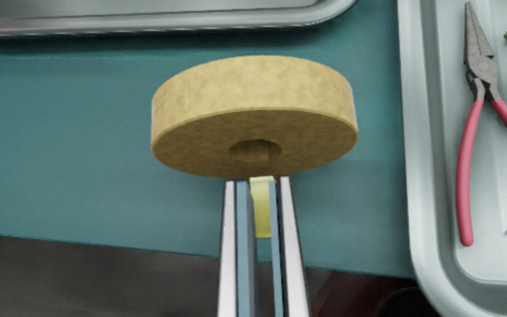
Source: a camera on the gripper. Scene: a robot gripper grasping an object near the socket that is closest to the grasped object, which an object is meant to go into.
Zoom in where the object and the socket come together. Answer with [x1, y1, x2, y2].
[190, 110, 340, 260]
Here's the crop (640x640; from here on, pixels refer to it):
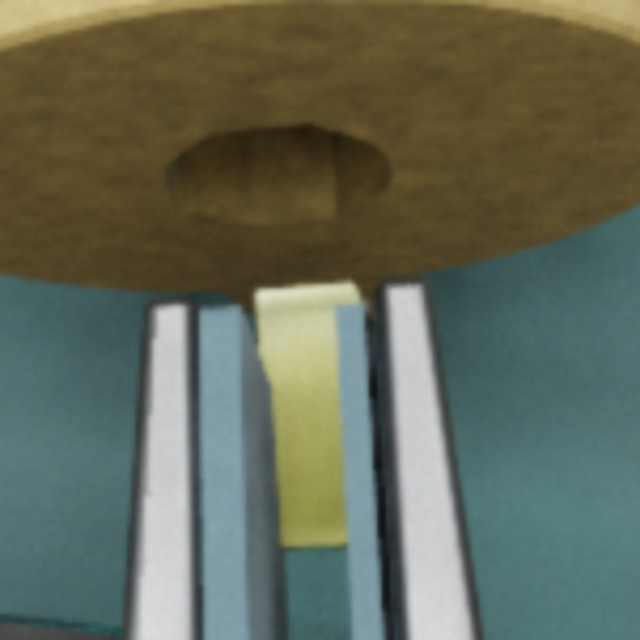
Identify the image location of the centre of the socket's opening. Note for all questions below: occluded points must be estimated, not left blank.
(279, 178)
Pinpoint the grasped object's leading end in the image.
(319, 307)
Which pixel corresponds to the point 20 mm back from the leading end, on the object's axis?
(336, 542)
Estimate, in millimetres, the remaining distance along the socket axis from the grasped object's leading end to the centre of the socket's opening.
12.1 mm
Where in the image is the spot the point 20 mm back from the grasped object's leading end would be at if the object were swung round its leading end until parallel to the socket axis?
(336, 541)
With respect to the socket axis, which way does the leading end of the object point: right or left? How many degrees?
0°
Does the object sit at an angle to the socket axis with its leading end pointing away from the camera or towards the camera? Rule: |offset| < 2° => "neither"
towards
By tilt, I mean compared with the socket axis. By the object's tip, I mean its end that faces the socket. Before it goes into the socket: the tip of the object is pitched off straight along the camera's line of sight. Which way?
Toward the lens
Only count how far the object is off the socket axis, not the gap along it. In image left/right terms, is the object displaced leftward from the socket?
No
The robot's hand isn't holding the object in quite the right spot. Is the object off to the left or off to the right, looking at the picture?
It's off to the right.
